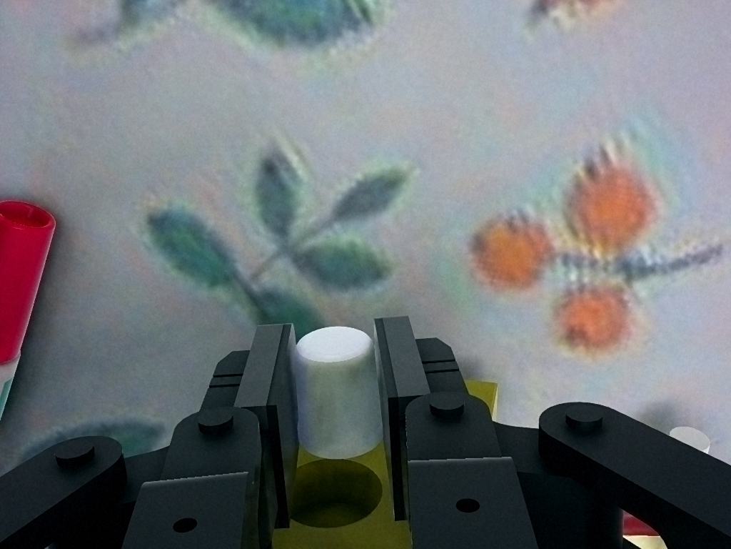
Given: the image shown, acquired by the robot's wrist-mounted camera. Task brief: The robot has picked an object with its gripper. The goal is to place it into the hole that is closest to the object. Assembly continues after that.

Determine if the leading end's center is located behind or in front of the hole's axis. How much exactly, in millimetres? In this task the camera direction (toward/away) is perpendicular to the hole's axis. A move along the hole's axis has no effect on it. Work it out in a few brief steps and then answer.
Leading end at (341, 433), hole at (329, 491)
Gap along the axis ≈ 16.1 mm
Pushed straight in, it lands at (344, 500)
Its miss has a component of 10.4 px toward the viewer
Scale that way ≈ 3.27 px/mm
Offset = 10.4 / 3.27 = 3.2 mm
So: 3.2 mm in front
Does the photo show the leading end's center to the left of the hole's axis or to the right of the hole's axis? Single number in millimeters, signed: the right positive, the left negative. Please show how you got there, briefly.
Leading end at (341, 433), hole at (329, 491)
Gap along the axis ≈ 16.1 mm
Pushed straight in, it lands at (344, 500)
Its miss has a component of 14.3 px to the right
Scale that way ≈ 4.96 px/mm
Offset = 14.3 / 4.96 = 2.9 mm
So: +2.9
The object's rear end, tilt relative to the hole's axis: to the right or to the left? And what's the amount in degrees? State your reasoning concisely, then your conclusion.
Leading end at (341, 433)
20 mm back along its center line: (333, 341)
If it were straight, that would be at (336, 341)
The difference has a component of 3.4 px to the left
At about 5.51 px/mm, that's 3.4 / 5.51 = 0.6 mm
Its rear end leans asin(0.6 / 20) = 2° that way, so its leading end points to the right
So: 2° left
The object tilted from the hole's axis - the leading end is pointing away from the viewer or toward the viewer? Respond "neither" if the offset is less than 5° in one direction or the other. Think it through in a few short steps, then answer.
Leading end at (341, 433)
20 mm back along its center line: (333, 341)
If it were straight, that would be at (336, 341)
The difference has a component of 0.8 px away from the viewer
At about 2.64 px/mm, that's 0.8 / 2.64 = 0.3 mm
Its rear end leans asin(0.3 / 20) = 1° that way, so its leading end points toward the viewer
So: neither
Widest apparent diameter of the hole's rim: 105 px
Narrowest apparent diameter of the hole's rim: 69 px
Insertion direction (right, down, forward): [0.03, 0.91, 0.40]
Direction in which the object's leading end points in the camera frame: [0.06, 0.92, 0.39]
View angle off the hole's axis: 51°
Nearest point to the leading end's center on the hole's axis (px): (326, 424)
